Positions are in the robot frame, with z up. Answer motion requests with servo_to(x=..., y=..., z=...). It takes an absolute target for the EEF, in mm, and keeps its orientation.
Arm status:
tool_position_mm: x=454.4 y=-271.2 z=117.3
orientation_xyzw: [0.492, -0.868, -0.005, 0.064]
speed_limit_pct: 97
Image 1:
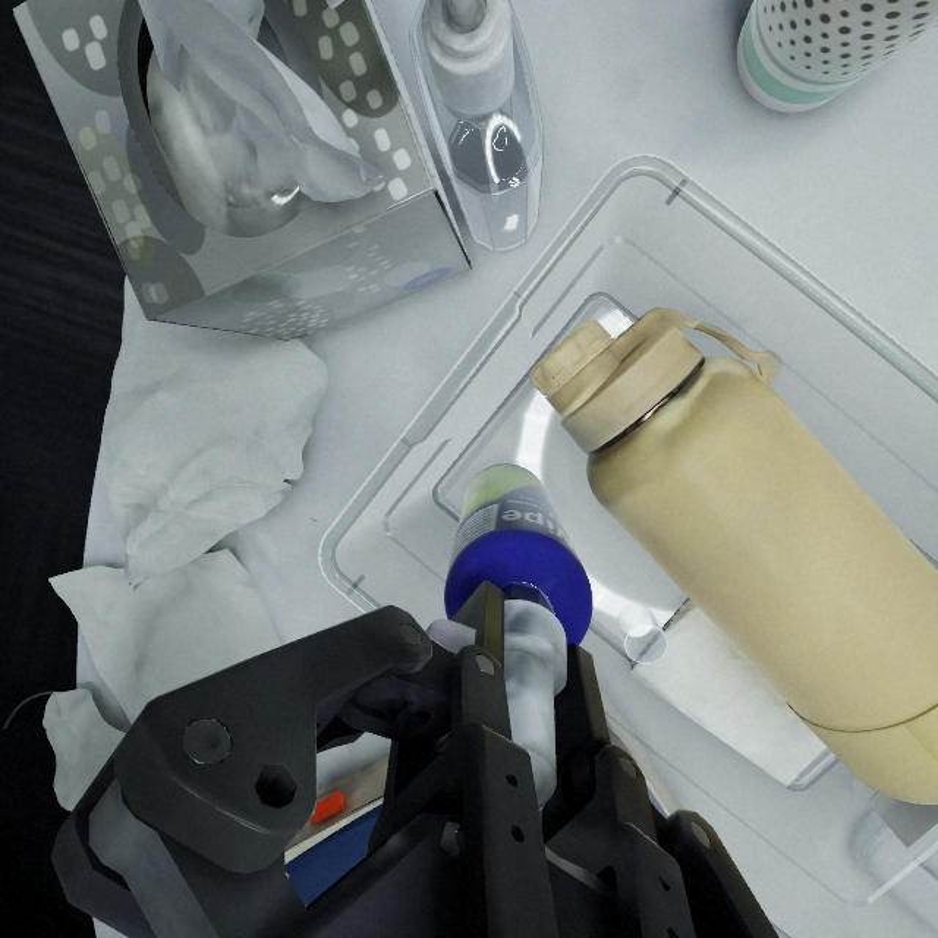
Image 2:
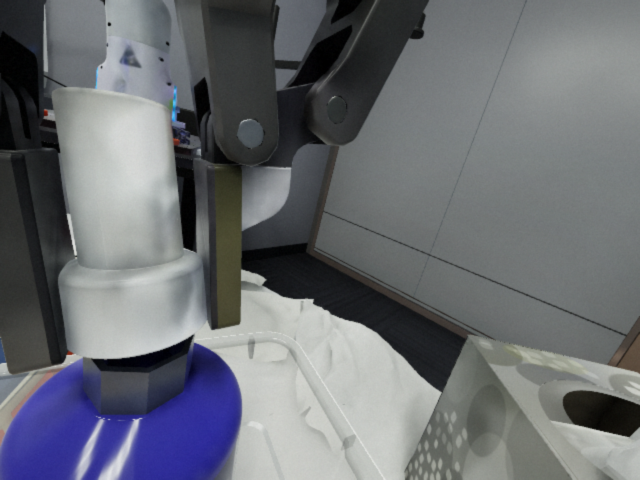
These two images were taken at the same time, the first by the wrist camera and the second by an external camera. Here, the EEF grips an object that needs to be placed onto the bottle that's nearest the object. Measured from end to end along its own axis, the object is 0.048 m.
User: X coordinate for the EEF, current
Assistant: 454.4 mm
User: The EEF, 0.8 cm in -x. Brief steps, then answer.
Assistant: Now at x=454.4 y=-271.2 z=117.3
Move by x=-8.0 y=0.0 z=0.0
x: 454.4 - 8.0 = 446.4
y: -271.2 + 0.0 = -271.2
z: 117.3 + 0.0 = 117.3
Answer: servo_to(x=446.4, y=-271.2, z=117.3)
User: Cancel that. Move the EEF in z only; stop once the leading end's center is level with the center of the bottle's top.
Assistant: servo_to(x=454.4, y=-271.2, z=112.8)
